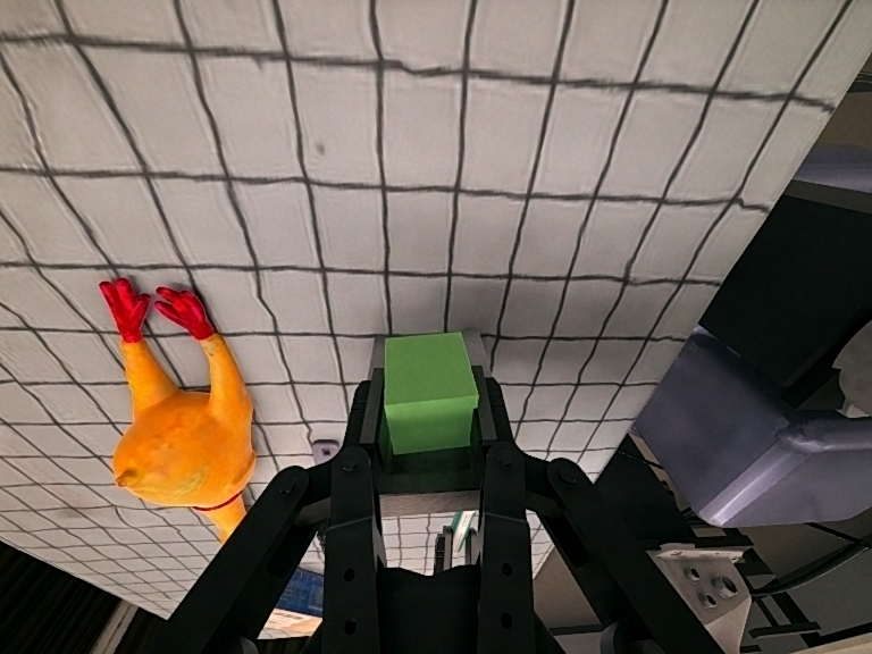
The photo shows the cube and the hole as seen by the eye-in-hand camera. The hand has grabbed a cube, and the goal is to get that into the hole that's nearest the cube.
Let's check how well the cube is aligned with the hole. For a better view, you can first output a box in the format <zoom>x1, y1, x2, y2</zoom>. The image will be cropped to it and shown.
<zoom>310, 330, 520, 540</zoom>
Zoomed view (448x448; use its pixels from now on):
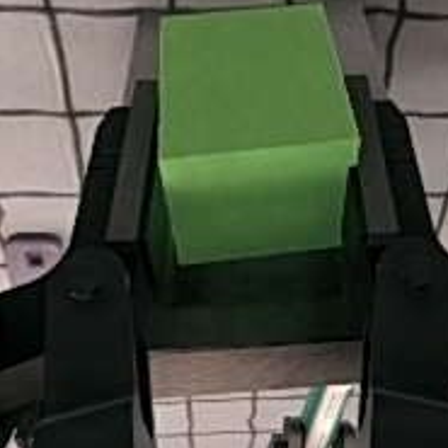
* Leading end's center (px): (254, 179)
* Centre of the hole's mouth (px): (253, 214)
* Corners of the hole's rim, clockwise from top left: (173, 149), (325, 140), (352, 294), (161, 308)
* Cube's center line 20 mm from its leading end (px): (252, 123)
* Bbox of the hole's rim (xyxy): [161, 140, 352, 308]
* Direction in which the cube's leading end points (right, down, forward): [0.01, 0.77, 0.64]
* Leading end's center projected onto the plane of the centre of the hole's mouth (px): (255, 197)
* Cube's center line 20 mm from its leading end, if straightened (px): (251, 117)
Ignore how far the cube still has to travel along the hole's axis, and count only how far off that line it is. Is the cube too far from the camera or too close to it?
Too far from the camera, by 4.5 mm.
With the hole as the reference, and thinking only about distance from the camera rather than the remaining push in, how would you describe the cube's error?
Further from the camera than the target
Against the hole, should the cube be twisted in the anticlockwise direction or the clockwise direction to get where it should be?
clockwise
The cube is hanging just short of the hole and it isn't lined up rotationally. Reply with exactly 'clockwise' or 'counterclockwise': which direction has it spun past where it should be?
counterclockwise
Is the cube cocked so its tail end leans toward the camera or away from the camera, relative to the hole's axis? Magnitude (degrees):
4.5° toward
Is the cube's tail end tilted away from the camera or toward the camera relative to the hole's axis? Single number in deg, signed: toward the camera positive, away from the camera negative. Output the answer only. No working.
4.5
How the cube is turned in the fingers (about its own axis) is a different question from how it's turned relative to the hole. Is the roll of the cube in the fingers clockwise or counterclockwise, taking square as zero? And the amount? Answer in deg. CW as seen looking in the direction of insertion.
5.5° counterclockwise
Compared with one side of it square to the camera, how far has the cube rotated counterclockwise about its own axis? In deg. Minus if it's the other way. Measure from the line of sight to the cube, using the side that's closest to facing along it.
4.0
